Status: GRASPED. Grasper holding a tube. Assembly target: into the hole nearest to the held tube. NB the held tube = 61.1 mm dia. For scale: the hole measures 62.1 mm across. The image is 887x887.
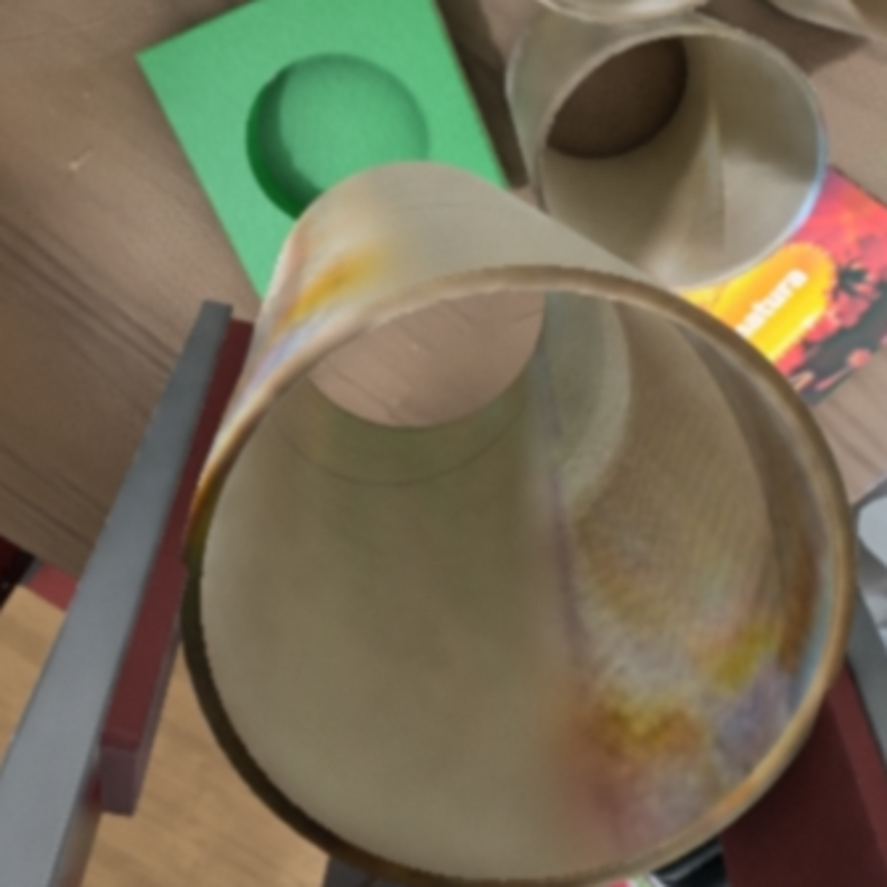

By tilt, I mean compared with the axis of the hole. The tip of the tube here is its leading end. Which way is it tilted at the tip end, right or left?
left

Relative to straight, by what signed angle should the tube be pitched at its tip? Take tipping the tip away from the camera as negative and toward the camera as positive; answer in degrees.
+14°

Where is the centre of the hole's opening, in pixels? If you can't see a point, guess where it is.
(336, 146)

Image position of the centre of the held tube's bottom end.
(414, 301)

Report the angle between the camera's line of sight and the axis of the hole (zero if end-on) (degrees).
19°

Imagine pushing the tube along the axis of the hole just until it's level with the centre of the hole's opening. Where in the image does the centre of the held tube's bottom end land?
(430, 169)

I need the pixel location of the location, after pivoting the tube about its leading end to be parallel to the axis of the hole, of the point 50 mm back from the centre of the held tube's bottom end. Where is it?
(395, 456)
